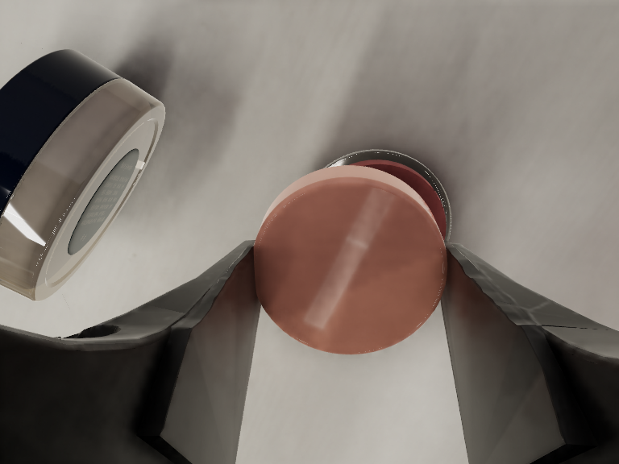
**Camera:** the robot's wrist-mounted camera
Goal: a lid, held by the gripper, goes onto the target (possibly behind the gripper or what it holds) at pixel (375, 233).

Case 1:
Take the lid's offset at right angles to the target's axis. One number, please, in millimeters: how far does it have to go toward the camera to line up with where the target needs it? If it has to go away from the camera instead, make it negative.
-3 mm

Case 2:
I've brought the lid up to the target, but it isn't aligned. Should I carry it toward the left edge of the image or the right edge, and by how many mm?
The right edge, 10 mm

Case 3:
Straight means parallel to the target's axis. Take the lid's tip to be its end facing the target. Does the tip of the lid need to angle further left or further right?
Further left

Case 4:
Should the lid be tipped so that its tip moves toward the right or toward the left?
Its tip should move toward the left.
